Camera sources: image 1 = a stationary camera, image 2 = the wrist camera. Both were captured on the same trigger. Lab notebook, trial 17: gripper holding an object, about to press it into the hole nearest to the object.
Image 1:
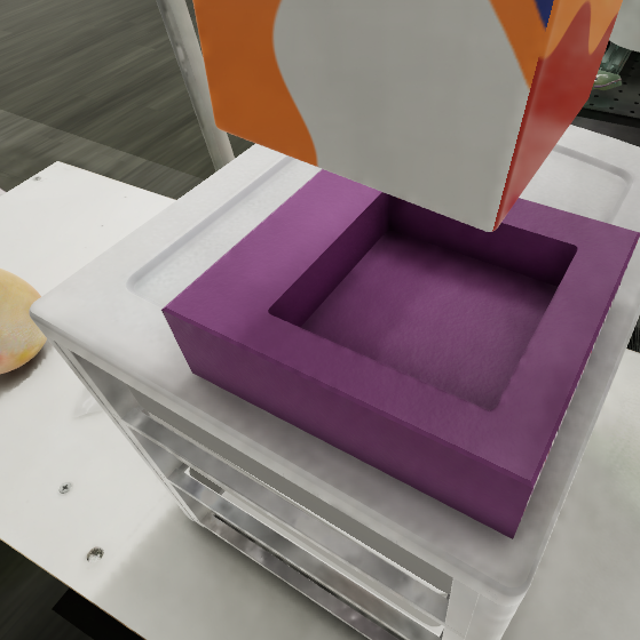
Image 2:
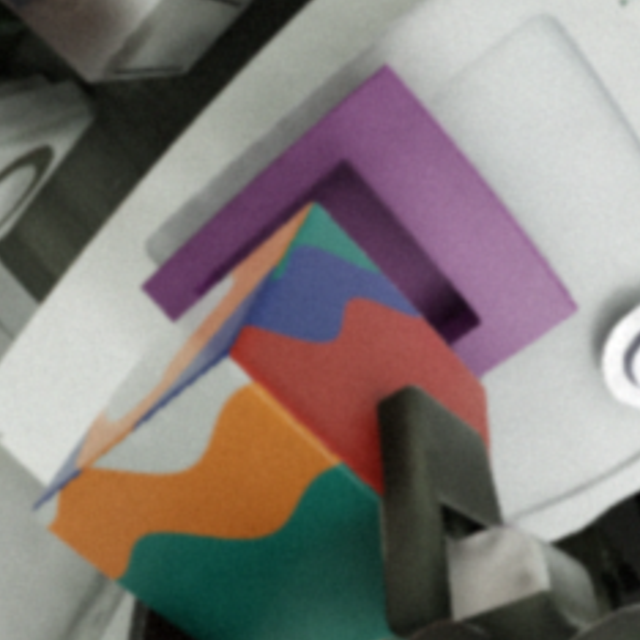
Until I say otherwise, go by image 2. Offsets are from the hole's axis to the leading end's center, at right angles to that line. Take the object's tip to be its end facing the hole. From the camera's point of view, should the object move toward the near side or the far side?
Toward the far side.
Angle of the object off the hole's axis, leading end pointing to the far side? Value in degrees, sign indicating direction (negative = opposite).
-5
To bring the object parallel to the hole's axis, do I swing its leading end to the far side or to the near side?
Far side
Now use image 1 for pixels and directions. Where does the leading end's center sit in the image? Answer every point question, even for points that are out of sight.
x=415, y=115
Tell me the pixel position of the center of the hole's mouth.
x=429, y=277
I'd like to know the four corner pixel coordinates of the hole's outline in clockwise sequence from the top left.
x=386, y=187, x=579, y=246, x=492, y=412, x=265, y=312
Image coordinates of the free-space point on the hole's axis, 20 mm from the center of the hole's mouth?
x=431, y=217
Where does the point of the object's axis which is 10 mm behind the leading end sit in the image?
x=421, y=65
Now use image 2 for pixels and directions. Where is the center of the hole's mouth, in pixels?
x=334, y=305
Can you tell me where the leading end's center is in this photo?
x=311, y=368
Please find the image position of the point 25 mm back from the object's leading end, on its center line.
x=287, y=439
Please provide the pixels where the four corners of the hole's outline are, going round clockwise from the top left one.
x=192, y=290, x=344, y=156, x=483, y=322, x=325, y=429
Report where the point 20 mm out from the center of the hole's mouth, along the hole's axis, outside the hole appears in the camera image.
x=324, y=334
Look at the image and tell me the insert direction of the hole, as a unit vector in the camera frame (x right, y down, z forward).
[0.15, -0.41, 0.90]
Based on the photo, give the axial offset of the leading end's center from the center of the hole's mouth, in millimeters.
46 mm
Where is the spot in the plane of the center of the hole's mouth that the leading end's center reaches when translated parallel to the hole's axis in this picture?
x=337, y=292
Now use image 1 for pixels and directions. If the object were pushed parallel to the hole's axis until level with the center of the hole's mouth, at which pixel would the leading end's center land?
x=413, y=279
